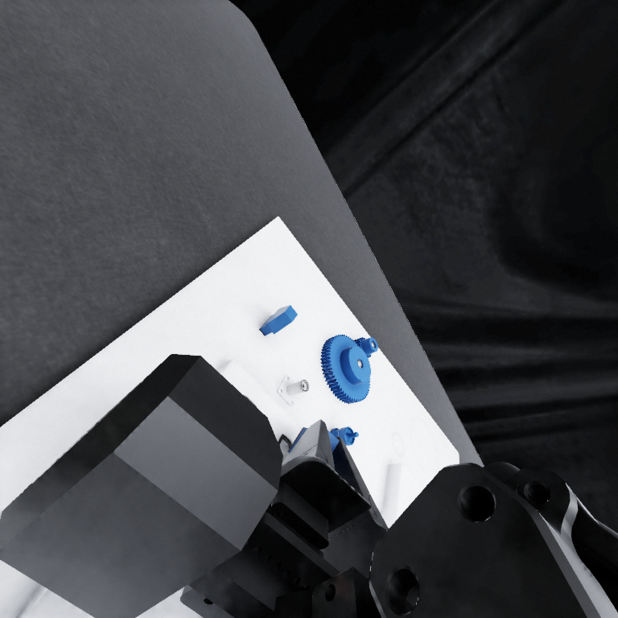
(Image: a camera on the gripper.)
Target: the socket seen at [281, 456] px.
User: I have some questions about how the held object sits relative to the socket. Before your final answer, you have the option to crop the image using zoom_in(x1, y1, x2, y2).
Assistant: zoom_in(240, 410, 340, 510)
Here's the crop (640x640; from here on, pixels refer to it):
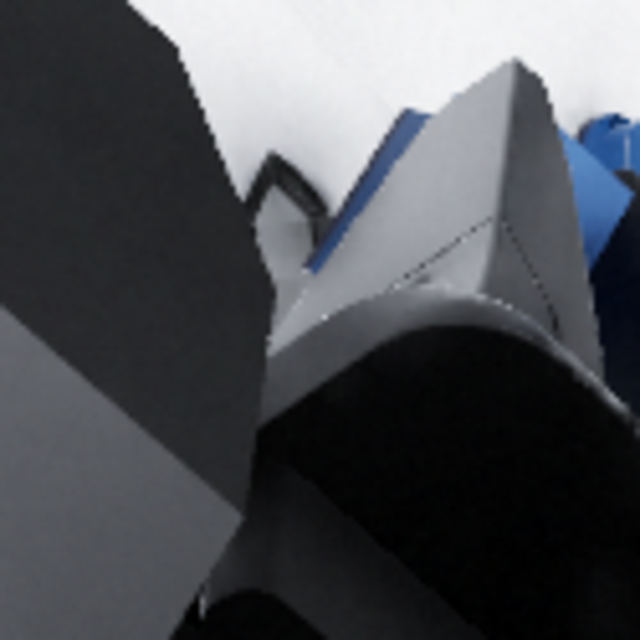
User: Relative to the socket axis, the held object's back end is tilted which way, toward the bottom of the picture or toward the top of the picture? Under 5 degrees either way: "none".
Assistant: down
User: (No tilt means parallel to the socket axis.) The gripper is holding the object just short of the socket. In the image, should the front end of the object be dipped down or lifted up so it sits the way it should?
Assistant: down
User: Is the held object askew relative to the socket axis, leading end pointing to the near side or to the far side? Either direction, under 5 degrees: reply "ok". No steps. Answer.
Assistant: far side
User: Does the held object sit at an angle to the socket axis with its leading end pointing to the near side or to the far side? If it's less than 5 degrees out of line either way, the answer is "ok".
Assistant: far side
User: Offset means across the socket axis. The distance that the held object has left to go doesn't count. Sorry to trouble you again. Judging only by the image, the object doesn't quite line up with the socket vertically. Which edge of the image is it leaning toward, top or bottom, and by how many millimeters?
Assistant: Top, 5.7 mm
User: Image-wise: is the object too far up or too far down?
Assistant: Too far up
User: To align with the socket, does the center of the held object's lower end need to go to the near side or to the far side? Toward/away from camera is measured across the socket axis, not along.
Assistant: near side
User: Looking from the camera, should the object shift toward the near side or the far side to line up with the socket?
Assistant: Near side
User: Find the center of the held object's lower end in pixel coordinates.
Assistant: [383, 212]
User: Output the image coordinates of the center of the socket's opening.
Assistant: [268, 295]
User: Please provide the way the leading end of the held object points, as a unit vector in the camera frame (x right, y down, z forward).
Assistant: [-0.50, 0.22, 0.84]
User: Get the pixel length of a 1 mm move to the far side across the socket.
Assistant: 7.8
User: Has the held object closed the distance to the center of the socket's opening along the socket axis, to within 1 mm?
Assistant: no
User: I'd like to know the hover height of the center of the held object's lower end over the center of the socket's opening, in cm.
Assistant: 0.79 cm
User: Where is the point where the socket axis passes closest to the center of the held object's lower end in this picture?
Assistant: [325, 287]
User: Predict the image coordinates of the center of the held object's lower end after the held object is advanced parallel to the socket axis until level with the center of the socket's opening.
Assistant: [327, 221]
